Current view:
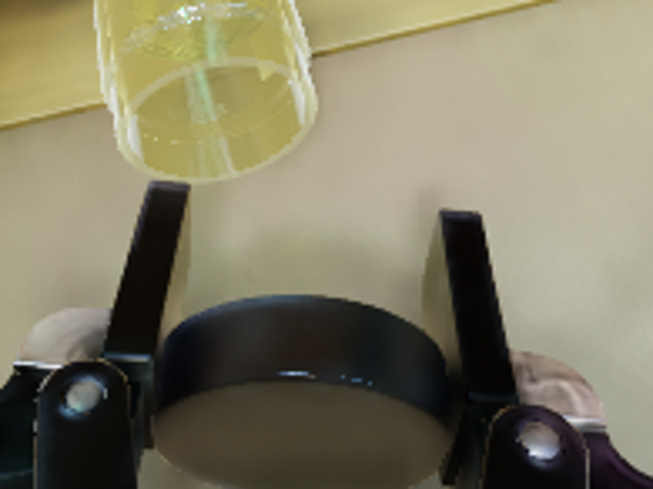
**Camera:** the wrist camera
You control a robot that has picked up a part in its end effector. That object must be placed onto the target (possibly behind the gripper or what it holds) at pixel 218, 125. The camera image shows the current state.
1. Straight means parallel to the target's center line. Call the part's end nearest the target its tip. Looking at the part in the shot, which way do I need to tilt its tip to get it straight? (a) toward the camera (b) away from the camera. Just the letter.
a
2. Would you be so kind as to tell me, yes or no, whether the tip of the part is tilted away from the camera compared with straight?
Yes
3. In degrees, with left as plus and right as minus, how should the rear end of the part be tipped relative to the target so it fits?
-14.0°
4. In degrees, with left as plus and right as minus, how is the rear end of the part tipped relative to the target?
+14.0°
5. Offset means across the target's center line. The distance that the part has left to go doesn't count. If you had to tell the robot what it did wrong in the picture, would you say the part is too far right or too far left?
I'd say it's too far right.
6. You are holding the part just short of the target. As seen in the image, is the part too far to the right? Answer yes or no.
Yes
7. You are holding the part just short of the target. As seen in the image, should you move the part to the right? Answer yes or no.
No
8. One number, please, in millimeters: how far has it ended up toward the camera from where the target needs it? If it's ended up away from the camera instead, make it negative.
-2 mm
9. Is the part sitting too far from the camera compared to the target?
Yes
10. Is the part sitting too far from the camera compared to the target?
Yes
